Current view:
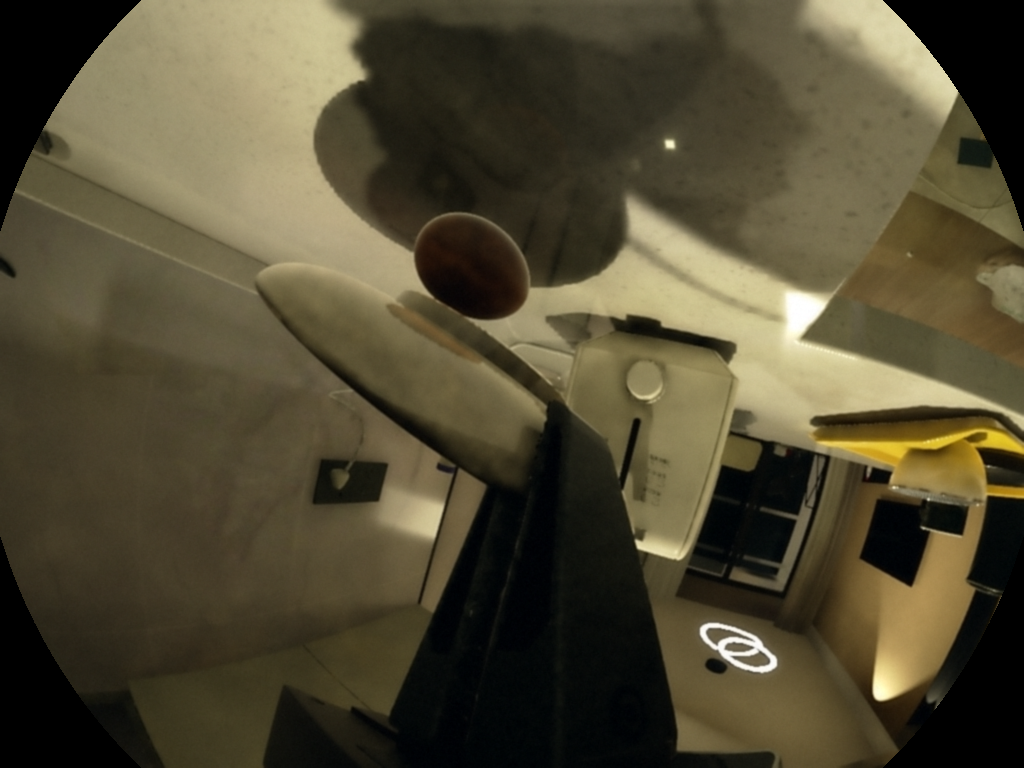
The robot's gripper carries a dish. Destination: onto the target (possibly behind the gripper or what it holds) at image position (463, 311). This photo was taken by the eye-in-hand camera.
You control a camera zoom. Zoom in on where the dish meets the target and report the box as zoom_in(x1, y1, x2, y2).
zoom_in(320, 200, 660, 540)
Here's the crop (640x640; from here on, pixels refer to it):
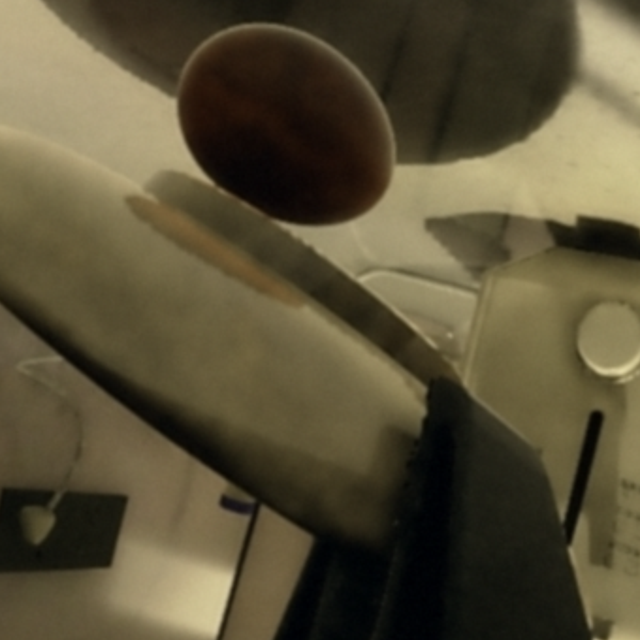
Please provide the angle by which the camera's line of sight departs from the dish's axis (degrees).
82°
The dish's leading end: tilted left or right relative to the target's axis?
Right
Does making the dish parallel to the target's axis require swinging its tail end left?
No
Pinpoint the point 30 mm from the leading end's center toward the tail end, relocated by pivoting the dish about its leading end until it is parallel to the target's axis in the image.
[273, 416]
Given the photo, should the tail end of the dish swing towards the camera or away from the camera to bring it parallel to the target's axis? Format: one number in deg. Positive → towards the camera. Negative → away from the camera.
0
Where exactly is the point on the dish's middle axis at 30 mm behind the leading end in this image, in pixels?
[234, 397]
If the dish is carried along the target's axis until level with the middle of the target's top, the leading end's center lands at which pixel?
[331, 228]
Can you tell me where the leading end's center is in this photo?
[312, 289]
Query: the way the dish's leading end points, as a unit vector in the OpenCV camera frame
[0.58, -0.81, 0.12]
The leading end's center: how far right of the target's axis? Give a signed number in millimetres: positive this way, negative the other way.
15
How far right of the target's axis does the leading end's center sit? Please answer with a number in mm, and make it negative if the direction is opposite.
15
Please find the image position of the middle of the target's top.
[270, 209]
